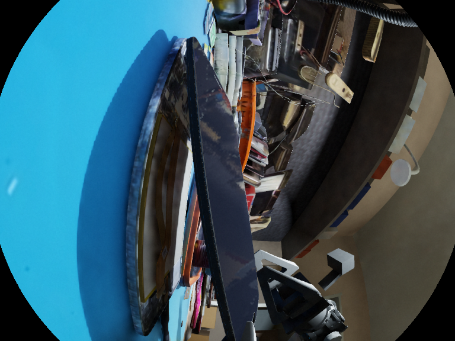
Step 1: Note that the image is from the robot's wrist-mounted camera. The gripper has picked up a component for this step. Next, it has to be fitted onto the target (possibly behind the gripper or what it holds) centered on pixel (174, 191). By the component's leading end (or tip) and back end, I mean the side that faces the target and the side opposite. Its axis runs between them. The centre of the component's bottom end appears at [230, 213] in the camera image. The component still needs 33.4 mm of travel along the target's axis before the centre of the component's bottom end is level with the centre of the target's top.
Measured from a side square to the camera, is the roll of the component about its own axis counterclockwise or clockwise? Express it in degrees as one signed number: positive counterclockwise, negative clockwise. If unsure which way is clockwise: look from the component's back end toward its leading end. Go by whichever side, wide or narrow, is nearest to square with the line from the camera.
7
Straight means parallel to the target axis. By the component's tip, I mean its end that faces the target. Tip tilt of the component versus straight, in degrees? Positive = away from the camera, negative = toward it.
+16°
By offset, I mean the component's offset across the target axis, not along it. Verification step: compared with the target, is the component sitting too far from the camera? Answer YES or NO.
NO
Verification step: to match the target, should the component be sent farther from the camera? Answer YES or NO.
YES
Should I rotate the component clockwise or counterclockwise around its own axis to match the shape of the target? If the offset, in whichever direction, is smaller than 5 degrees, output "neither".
neither
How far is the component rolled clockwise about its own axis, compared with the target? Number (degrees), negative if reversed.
-3
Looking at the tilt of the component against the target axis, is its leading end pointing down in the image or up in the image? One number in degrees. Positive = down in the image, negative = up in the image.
13
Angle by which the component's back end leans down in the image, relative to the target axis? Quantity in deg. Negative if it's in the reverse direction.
-13
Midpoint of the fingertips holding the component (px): [245, 326]
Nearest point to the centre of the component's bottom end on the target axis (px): [231, 199]
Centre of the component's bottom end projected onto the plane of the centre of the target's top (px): [167, 203]
